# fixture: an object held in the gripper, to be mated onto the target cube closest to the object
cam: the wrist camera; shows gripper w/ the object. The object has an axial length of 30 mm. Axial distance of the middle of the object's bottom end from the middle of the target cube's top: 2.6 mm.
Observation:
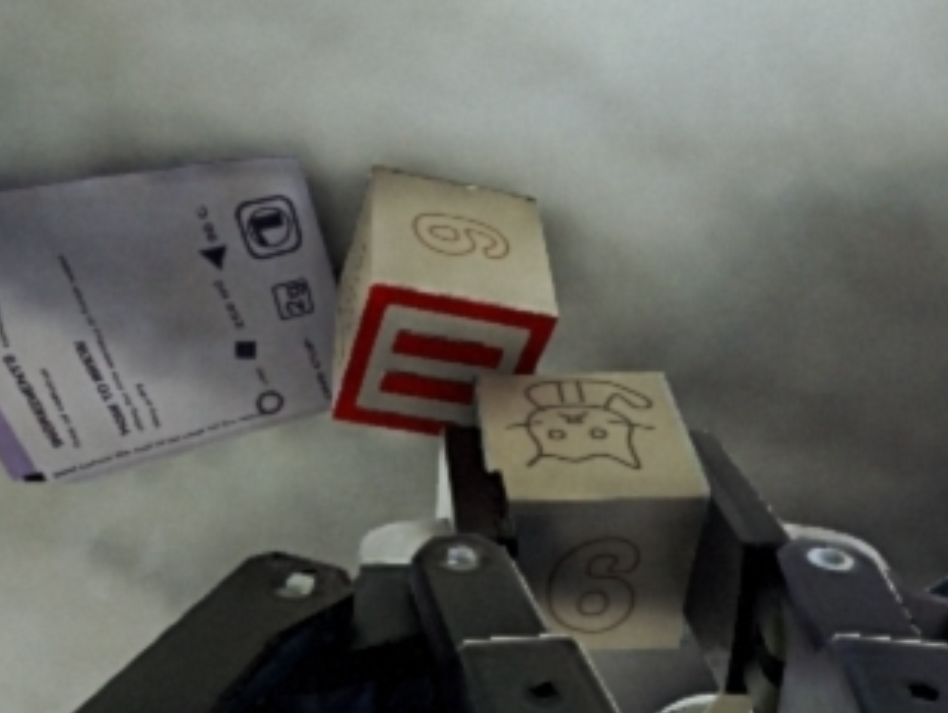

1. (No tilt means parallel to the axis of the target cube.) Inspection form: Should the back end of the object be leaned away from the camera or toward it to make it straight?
The back end should be leaned 10° away from the camera.
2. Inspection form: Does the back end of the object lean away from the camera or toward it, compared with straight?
The back end leans 10° toward the camera.
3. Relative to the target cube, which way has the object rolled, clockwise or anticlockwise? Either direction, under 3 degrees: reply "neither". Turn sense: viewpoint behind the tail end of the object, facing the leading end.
anticlockwise
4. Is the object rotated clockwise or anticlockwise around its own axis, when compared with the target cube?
anticlockwise
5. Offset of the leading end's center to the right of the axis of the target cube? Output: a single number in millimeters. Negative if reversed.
17.6
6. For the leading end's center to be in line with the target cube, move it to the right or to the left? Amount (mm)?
left, 17.6 mm
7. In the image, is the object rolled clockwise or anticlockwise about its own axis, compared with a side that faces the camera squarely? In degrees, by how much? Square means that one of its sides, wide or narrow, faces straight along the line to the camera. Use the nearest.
clockwise, 14 degrees
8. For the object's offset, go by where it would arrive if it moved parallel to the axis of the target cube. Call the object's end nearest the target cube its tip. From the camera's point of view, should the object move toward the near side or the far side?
Toward the near side.
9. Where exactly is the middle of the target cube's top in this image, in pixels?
[440, 371]
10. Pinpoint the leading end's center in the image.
[561, 447]
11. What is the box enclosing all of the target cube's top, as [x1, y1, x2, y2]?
[329, 282, 561, 448]
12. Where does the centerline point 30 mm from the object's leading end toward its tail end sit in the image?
[592, 579]
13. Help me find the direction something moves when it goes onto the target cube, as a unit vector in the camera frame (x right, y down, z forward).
[-0.02, -0.66, 0.75]
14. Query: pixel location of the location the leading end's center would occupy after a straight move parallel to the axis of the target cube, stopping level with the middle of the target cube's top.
[559, 435]
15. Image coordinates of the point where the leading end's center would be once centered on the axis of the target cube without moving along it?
[441, 383]
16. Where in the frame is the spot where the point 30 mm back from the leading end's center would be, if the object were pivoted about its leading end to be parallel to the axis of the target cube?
[588, 603]
